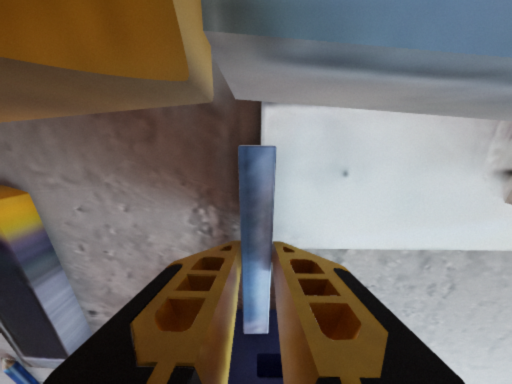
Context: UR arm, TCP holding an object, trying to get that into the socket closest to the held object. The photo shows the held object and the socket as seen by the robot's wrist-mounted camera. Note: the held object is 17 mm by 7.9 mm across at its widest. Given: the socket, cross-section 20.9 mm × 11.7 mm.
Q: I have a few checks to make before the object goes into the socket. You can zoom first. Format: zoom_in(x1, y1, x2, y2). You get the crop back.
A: zoom_in(200, 224, 360, 384)
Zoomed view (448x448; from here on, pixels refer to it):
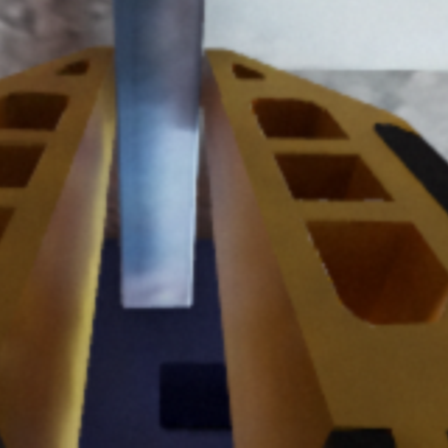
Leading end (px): [156, 290]
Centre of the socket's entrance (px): [202, 394]
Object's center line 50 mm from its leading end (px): [157, 131]
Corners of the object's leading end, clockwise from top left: [123, 273], [189, 272], [192, 308], [121, 309]
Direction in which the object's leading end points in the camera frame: [0.00, 0.95, 0.31]
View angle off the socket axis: 24°
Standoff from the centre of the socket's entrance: 19.5 mm
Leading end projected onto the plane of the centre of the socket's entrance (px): [156, 339]
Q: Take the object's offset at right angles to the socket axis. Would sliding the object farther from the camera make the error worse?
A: Yes
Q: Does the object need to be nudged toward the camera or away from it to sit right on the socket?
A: Toward it
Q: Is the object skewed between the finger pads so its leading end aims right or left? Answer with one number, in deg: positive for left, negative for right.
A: 0
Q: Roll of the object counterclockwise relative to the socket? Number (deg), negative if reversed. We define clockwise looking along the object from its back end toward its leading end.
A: 1
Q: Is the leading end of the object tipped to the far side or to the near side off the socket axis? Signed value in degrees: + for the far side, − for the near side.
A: 0
